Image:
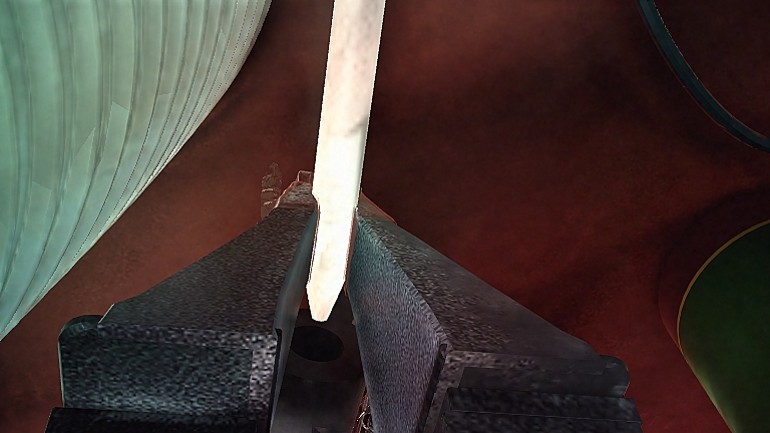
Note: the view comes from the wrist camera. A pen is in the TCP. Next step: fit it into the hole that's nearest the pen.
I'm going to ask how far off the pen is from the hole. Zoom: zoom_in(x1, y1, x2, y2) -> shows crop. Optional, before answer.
zoom_in(200, 200, 410, 410)
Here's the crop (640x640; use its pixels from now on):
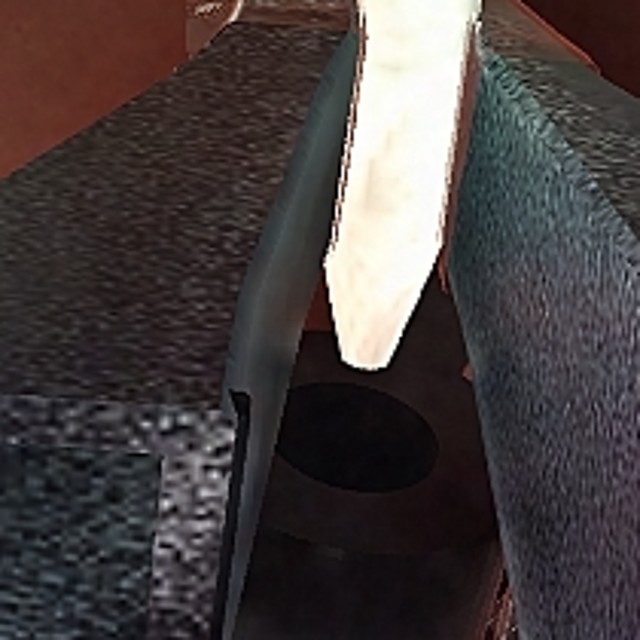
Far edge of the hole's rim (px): (365, 386)
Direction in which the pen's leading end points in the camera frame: [-0.14, 0.93, 0.34]
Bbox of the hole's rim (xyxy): [265, 382, 439, 492]
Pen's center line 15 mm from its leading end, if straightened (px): (409, 184)
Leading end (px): (365, 357)
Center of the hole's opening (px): (352, 435)
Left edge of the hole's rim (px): (266, 413)
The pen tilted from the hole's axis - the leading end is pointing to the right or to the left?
Right
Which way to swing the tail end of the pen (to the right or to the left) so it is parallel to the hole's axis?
Right
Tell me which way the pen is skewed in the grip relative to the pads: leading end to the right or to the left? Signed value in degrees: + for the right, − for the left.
0.0
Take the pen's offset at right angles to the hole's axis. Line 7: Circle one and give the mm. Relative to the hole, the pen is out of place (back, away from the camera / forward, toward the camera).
Back, away from the camera, 5.1 mm
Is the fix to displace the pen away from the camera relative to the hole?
No
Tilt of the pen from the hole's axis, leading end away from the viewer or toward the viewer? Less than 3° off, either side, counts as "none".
Toward
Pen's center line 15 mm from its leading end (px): (389, 169)
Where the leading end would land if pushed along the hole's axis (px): (355, 394)
